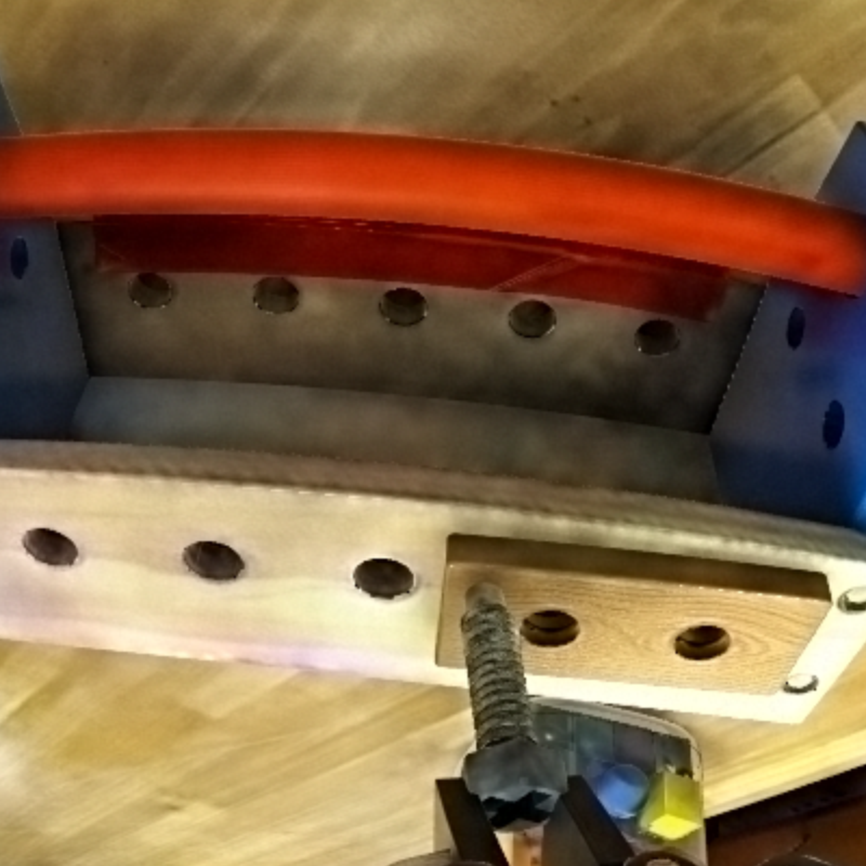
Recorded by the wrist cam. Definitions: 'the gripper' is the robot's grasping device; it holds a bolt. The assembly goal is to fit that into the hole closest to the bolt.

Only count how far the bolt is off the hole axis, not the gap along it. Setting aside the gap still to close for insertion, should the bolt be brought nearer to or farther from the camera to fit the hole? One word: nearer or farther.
farther
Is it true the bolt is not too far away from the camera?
Yes
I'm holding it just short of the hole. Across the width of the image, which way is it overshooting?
To the left.
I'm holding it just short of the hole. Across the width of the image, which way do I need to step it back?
To the right.
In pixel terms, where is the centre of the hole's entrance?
[549, 629]
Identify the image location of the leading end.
[482, 594]
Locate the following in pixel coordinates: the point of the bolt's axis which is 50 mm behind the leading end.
[514, 806]
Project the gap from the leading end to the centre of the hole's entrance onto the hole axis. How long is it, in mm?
3.3 mm
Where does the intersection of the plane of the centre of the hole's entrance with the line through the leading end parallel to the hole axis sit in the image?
[483, 581]
